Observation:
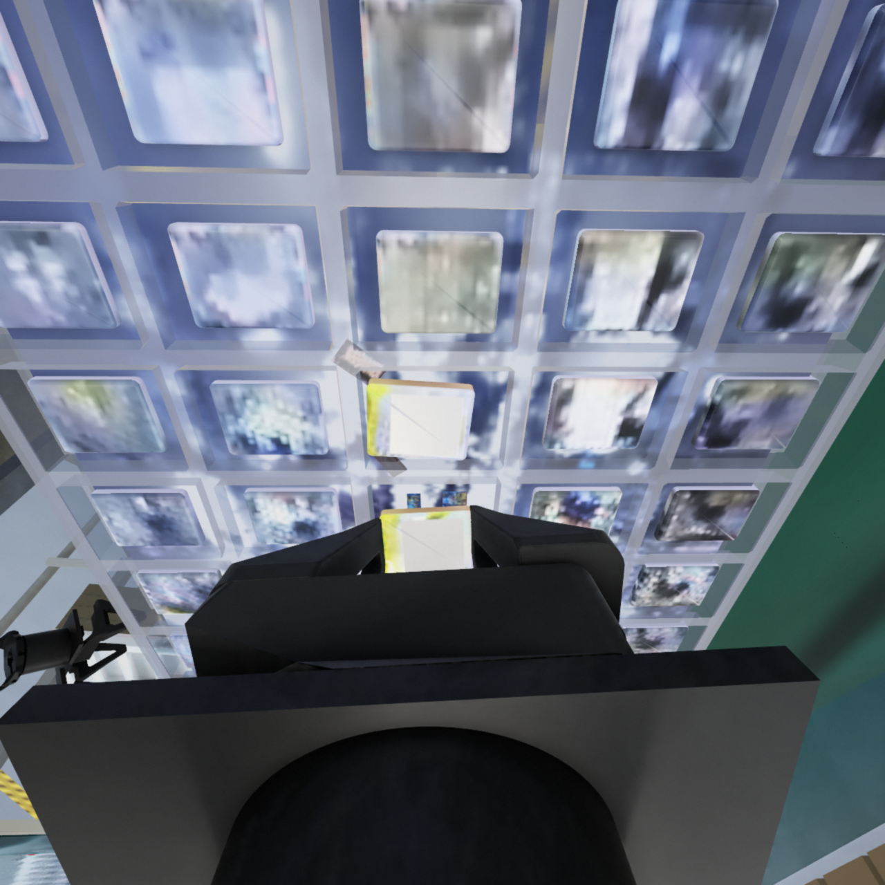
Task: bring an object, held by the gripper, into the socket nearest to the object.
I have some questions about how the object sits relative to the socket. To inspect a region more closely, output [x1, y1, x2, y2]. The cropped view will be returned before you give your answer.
[290, 380, 560, 650]
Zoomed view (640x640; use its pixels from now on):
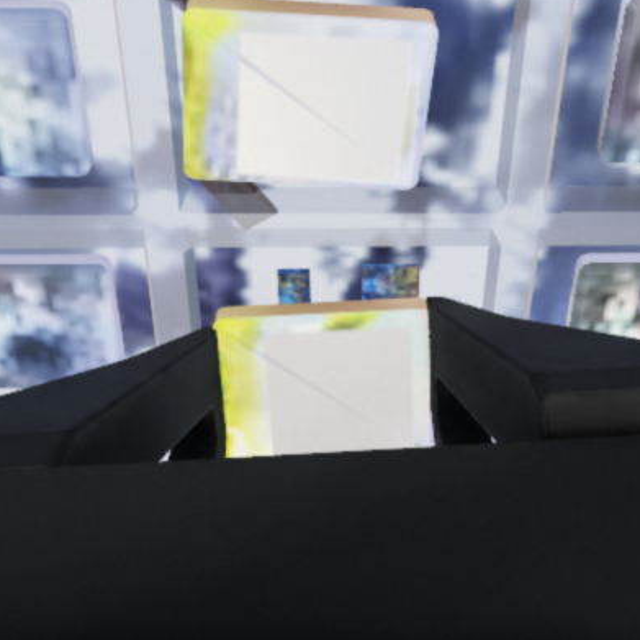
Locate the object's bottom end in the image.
(326, 376)
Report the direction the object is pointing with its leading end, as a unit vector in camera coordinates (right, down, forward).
[-0.03, -0.32, 0.95]
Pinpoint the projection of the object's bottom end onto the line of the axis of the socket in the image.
(342, 358)
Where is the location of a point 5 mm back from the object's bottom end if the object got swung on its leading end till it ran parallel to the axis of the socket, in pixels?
(326, 401)
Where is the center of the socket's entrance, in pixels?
(342, 337)
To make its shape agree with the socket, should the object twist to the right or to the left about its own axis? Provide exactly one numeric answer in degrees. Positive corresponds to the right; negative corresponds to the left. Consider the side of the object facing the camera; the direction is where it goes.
+2.7
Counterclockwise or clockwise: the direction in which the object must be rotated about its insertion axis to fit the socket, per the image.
clockwise
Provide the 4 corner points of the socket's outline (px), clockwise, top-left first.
(182, 247), (502, 245), (481, 417), (199, 420)
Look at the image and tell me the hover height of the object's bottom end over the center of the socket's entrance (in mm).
4.3 mm
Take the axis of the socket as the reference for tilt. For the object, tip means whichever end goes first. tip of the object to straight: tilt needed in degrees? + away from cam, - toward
-15.6°
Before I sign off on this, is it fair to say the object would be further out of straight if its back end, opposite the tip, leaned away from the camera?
No
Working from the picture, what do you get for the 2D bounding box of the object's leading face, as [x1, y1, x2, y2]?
[214, 294, 432, 455]
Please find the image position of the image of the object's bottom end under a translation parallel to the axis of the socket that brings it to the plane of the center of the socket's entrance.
(326, 356)
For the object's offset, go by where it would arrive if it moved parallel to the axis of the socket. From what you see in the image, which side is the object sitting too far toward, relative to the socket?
The left
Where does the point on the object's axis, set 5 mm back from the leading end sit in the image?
(326, 394)
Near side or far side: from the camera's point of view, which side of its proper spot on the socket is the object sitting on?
Far side
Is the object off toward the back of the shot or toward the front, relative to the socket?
Toward the back
